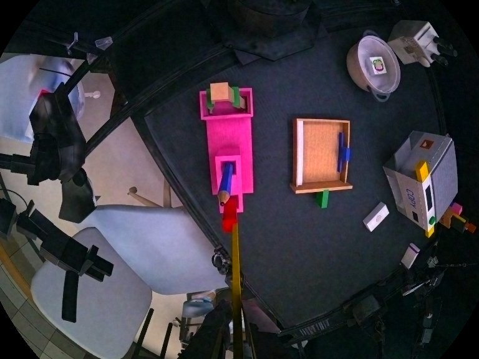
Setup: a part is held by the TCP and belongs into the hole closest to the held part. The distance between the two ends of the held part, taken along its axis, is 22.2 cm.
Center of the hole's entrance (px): [230, 202]
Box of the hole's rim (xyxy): [222, 194, 238, 209]
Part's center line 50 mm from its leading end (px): [230, 221]
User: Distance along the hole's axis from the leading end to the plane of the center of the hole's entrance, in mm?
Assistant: Unclear at this size: roughly 2 to 29 mm. A closer look would help.
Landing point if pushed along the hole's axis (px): [231, 200]
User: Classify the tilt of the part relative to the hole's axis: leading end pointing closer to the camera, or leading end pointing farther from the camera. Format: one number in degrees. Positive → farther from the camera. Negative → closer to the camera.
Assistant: 1
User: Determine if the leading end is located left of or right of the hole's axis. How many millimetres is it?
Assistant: Right, 0.1 mm
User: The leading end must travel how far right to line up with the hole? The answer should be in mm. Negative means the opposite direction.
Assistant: -0.1
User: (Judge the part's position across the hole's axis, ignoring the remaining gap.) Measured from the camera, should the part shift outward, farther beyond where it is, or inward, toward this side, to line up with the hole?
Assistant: Outward
